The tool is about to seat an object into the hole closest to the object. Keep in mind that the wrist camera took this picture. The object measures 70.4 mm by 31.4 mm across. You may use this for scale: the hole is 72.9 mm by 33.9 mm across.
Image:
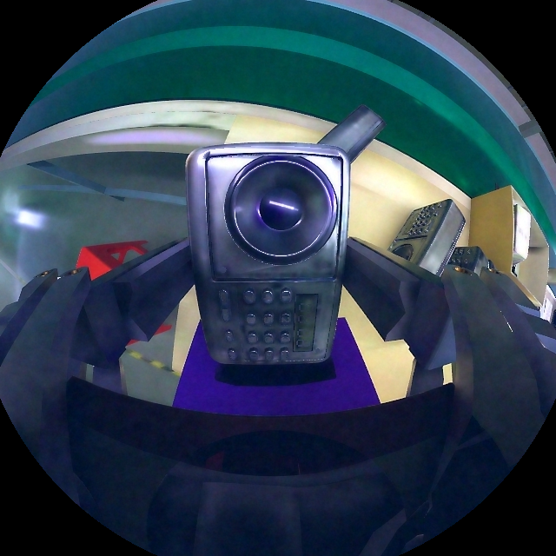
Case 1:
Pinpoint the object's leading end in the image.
(269, 350)
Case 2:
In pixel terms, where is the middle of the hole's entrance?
(275, 362)
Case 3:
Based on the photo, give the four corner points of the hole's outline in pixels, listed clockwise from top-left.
(220, 342), (326, 340), (338, 381), (212, 384)
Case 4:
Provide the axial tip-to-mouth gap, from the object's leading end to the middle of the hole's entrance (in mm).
6 mm
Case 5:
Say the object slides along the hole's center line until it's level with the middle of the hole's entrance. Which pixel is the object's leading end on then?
(269, 356)
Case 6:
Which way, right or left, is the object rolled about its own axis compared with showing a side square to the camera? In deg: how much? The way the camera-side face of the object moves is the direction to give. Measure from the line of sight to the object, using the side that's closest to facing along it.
left, 1°
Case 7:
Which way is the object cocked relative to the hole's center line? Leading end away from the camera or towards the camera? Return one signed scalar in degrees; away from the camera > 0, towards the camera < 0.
-8
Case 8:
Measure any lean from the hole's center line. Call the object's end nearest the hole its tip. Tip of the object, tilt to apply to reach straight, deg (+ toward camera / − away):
-8°
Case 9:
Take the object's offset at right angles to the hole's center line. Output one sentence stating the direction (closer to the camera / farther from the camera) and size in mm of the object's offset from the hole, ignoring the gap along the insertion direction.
The object is 5 mm farther from the camera.
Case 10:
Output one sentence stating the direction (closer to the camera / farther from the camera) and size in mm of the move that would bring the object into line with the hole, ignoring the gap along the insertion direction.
Move it 5 mm closer to the camera.
